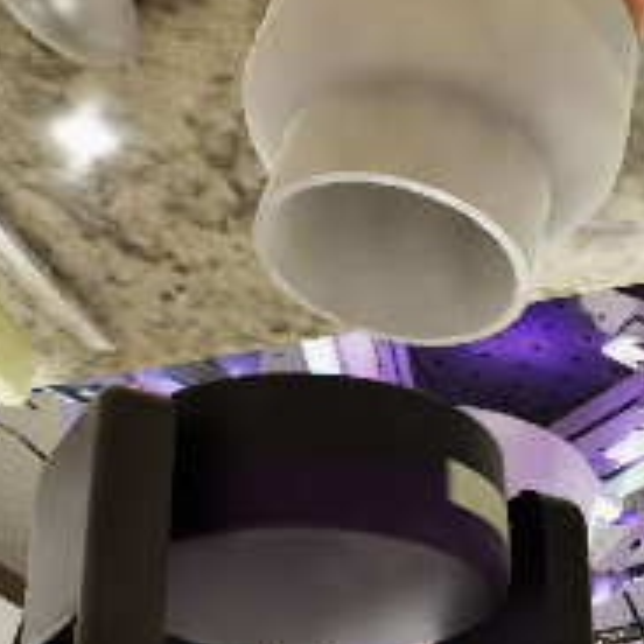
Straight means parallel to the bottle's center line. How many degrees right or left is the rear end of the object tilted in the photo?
13.0° right.

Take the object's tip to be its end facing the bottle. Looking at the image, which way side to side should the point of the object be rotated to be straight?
Right

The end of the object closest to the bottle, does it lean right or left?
It leans left.

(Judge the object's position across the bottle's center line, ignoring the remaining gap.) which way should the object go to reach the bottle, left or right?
right

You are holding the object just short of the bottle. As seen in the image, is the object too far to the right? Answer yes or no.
No

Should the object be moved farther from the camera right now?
Yes

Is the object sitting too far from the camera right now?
No

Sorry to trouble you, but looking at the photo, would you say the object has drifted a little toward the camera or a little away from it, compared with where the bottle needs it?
toward
